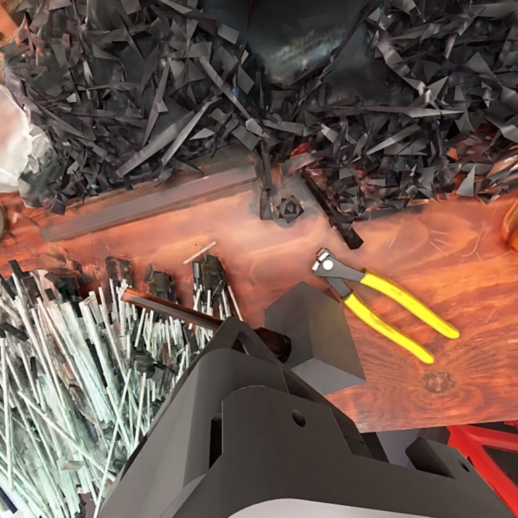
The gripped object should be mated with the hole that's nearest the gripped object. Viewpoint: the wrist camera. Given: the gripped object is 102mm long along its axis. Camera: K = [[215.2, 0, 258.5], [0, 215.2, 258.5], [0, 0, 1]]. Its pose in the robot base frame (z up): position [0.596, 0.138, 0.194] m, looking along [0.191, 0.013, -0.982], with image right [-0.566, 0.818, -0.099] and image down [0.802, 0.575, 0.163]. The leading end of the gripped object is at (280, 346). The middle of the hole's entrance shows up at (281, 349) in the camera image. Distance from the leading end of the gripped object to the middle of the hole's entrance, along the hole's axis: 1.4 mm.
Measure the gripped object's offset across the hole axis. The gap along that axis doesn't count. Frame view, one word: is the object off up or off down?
up

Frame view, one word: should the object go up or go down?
down

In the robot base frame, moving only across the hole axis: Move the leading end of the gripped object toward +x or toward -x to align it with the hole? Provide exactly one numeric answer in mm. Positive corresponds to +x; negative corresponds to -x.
1.3

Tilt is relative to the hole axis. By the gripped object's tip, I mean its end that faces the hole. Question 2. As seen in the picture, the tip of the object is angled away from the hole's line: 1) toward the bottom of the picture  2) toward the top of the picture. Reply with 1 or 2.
2

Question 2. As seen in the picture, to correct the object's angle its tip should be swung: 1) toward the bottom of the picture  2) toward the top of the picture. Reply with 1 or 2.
1

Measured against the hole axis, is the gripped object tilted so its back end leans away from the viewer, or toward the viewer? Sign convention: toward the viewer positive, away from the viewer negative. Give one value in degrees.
-2

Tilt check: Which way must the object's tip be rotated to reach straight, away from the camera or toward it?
The tip must be rotated 2° away from the camera.

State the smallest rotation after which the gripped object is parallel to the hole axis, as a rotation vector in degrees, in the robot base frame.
[0, -2, -4]

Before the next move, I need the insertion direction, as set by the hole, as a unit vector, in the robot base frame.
[0.00, 0.93, -0.36]
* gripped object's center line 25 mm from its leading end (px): (249, 335)
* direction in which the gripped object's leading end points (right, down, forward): [0.84, 0.42, 0.35]
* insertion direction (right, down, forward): [0.80, 0.48, 0.37]
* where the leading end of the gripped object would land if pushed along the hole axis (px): (282, 347)
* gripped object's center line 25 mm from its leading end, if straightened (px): (251, 333)
